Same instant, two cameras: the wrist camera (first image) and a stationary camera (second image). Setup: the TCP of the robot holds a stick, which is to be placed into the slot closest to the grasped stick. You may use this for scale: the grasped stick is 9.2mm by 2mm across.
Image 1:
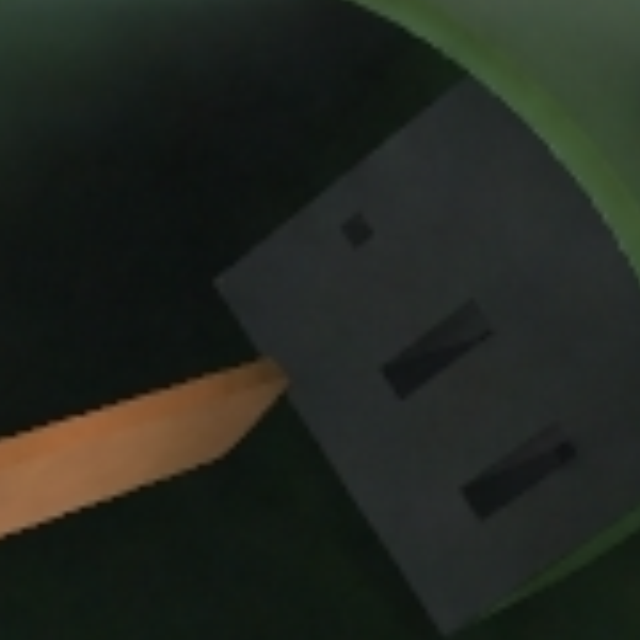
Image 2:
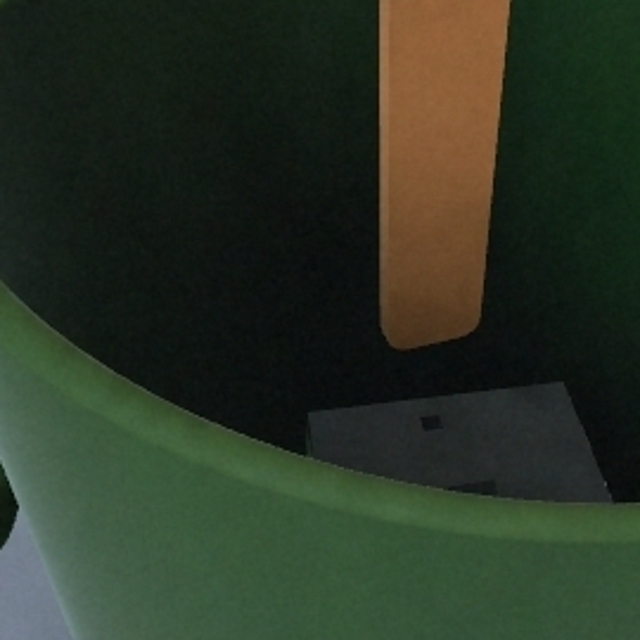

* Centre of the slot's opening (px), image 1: [436, 350]
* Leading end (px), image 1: [252, 405]
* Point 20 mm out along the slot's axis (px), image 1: [326, 385]
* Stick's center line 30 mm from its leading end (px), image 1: [33, 478]
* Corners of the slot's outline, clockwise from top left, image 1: [379, 368], [472, 297], [495, 331], [400, 401]
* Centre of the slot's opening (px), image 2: [452, 497]
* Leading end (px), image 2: [430, 336]
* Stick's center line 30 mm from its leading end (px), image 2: [443, 55]
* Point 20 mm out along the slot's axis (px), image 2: [465, 377]
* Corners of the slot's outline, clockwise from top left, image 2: [403, 494], [493, 479], [500, 501], [408, 517]
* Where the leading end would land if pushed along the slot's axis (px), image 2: [419, 494]
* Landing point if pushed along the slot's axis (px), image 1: [396, 360]

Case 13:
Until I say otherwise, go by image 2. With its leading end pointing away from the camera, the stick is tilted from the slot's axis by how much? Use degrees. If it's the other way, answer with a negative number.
1

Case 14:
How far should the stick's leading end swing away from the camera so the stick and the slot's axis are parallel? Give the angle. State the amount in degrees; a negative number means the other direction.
-1

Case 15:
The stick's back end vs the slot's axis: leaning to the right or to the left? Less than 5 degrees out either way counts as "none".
none

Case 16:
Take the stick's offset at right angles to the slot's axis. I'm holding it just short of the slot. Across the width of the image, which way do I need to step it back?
To the right.

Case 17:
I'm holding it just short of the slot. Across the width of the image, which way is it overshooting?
To the left.

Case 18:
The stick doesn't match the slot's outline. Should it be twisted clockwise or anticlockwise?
clockwise

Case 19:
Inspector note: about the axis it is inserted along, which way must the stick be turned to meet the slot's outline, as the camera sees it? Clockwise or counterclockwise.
clockwise
